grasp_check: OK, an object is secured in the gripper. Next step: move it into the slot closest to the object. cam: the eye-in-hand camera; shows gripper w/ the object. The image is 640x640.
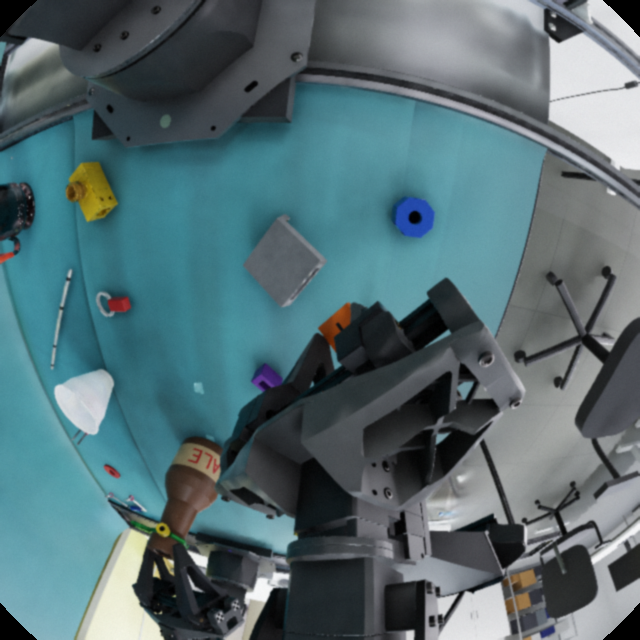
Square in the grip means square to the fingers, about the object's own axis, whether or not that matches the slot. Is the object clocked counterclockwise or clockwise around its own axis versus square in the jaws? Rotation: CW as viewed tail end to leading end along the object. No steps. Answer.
Counterclockwise
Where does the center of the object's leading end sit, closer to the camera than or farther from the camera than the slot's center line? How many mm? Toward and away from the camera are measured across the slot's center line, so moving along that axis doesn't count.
Can't tell exactly from this view: probably between 2.0 mm closer and 9.0 mm farther. A closer look or another angle would help.
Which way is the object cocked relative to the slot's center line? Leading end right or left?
Right
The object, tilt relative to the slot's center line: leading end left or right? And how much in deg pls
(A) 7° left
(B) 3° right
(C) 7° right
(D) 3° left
C
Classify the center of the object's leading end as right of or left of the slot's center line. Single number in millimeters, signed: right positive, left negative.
-0.6
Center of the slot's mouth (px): (304, 284)
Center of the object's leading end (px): (332, 315)
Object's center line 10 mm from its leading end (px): (341, 326)
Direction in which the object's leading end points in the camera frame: [-0.59, -0.79, 0.14]
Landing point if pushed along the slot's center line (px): (303, 285)
